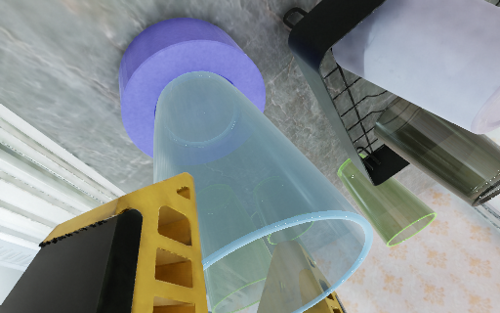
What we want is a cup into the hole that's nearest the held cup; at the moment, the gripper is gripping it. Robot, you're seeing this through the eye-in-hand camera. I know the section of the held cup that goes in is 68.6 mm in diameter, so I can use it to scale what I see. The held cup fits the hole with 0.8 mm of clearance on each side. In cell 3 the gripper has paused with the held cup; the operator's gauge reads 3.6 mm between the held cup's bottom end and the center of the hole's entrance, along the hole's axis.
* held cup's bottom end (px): x=200, y=111
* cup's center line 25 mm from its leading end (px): x=207, y=128
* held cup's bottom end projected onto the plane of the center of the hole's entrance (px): x=198, y=109
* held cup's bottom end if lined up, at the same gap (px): x=202, y=116
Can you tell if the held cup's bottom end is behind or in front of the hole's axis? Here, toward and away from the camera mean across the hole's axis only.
in front
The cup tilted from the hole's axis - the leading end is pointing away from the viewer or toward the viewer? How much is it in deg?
6° away
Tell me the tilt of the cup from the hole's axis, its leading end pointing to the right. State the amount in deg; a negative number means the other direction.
+1
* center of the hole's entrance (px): x=201, y=114
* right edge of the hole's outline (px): x=241, y=97
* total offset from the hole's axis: 5.3 mm
